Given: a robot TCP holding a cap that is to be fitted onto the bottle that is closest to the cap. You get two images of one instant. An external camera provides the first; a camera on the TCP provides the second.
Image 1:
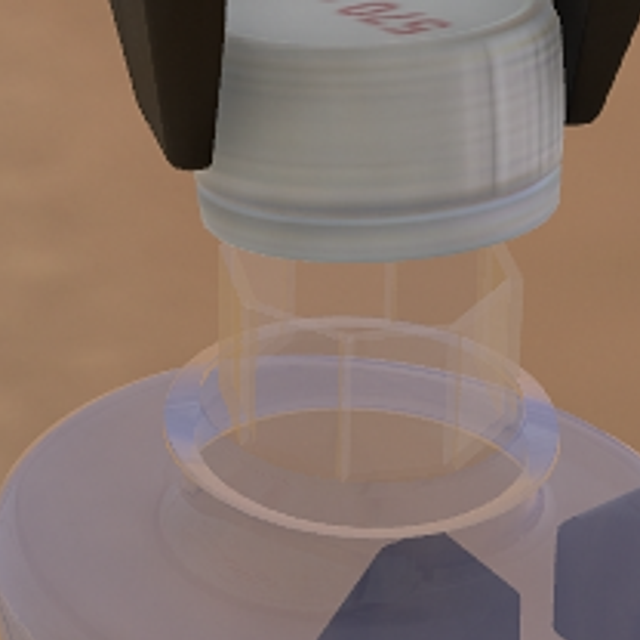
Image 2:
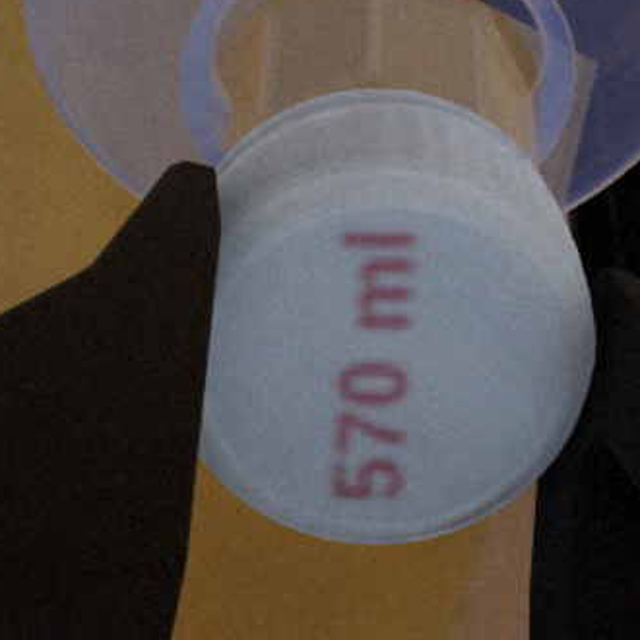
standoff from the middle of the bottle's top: 6 mm
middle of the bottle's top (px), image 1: (370, 262)
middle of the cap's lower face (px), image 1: (380, 211)
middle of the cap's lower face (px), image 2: (374, 261)

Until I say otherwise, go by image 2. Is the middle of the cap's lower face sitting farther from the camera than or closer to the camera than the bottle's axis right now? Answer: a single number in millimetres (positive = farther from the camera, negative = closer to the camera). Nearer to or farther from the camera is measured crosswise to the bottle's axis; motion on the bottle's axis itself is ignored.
2
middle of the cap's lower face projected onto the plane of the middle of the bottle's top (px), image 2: (375, 214)

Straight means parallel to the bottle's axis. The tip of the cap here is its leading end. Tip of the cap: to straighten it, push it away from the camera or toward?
Toward
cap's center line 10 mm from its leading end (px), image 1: (374, 101)
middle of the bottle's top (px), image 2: (378, 198)
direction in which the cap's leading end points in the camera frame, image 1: [0.04, 0.92, 0.38]
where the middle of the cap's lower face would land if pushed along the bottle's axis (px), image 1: (378, 271)

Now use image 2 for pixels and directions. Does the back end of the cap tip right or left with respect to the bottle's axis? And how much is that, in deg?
3 deg right

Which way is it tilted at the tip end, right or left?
left
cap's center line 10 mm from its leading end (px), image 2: (379, 317)

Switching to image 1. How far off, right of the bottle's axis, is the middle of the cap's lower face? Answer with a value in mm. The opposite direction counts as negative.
1

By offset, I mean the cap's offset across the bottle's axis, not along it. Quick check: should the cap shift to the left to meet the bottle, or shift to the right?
It should shift to the left.

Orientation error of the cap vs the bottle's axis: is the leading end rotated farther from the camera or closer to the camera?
closer

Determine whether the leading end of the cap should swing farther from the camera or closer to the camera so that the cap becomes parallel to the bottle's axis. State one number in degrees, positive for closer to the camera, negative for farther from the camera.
-13
